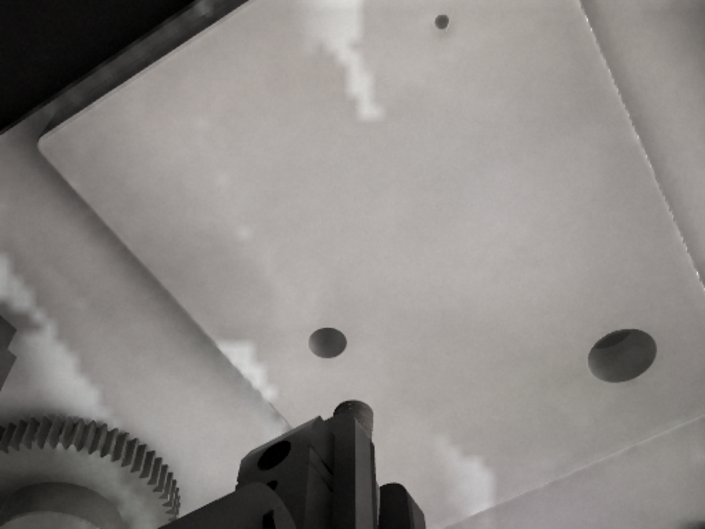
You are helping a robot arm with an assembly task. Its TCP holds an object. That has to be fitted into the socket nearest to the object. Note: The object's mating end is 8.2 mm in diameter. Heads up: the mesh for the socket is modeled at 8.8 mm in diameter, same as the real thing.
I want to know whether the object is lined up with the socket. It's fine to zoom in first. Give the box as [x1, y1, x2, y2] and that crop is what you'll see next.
[220, 200, 470, 450]
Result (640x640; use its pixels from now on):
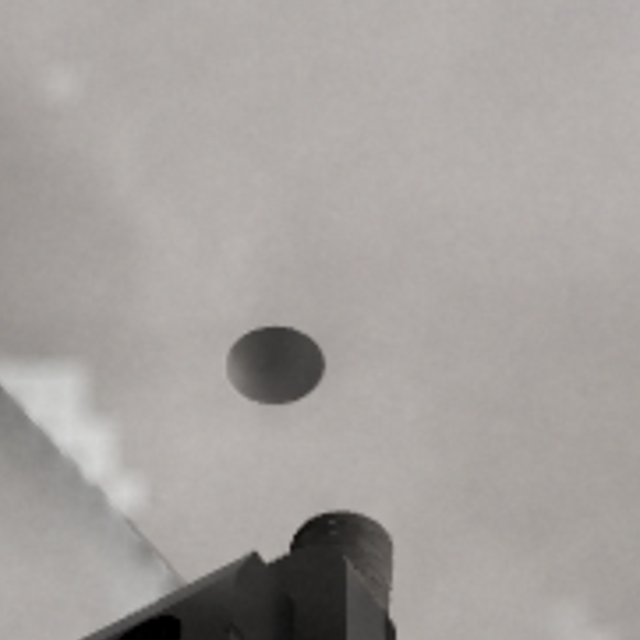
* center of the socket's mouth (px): (274, 366)
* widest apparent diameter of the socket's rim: 97 px
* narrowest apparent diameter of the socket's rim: 75 px
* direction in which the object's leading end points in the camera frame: [0.08, -0.50, 0.86]
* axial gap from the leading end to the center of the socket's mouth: 2.97 cm
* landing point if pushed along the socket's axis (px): (325, 325)
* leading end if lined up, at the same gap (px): (283, 595)
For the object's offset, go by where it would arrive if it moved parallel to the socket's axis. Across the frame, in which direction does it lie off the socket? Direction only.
right
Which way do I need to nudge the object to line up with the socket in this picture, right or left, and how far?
Left, 4.9 mm
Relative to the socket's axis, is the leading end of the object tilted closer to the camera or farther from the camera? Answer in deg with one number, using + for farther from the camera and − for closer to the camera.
2.9
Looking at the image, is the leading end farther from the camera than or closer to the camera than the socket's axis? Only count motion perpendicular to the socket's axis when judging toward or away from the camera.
closer
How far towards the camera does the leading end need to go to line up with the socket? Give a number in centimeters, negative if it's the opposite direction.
-0.45
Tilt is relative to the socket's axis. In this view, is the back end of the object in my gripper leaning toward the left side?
Yes
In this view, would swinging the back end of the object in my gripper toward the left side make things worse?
Yes
